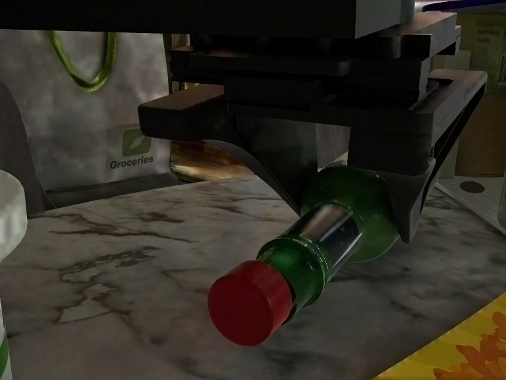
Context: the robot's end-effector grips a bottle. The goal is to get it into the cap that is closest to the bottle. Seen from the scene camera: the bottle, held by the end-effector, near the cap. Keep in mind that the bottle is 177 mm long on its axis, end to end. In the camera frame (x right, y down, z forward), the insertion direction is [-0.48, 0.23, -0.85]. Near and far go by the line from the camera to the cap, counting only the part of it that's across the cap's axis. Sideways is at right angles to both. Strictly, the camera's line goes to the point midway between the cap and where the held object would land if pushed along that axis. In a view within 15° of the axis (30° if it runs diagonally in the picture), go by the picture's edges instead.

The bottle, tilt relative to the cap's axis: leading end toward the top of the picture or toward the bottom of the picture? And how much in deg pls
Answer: 2 degrees down
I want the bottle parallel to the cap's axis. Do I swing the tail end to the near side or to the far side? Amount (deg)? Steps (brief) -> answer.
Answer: Leading end at (266, 295)
50 mm back along its center line: (322, 239)
If it were straight, that would be at (321, 247)
The difference has a component of 6.6 px to the near side
At about 2.13 px/mm, that's 6.6 / 2.13 = 3.1 mm
Its tail end leans asin(3.1 / 50) = 4° that way, so its leading end points to the far side
Final answer: 4 degrees to the far side
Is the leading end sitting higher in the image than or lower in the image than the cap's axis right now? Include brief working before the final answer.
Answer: Leading end at (266, 295), cap at (259, 294)
Gap along the axis ≈ 3.9 mm
Pushed straight in, it lands at (260, 300)
Its miss has a component of 5.7 px toward the bottom of the picture
Scale that way ≈ 3.11 px/mm
Offset = 5.7 / 3.11 = 1.8 mm
Final answer: Lower
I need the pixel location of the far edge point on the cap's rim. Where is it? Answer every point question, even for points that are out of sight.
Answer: (239, 311)
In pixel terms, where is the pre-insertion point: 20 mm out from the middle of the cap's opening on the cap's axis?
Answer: (285, 272)
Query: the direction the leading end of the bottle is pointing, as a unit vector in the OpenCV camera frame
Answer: [-0.49, 0.29, -0.82]
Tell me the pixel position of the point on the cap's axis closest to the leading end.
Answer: (264, 289)
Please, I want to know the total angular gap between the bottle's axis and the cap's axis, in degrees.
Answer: 4
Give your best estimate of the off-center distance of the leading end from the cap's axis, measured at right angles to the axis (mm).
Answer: 2.2
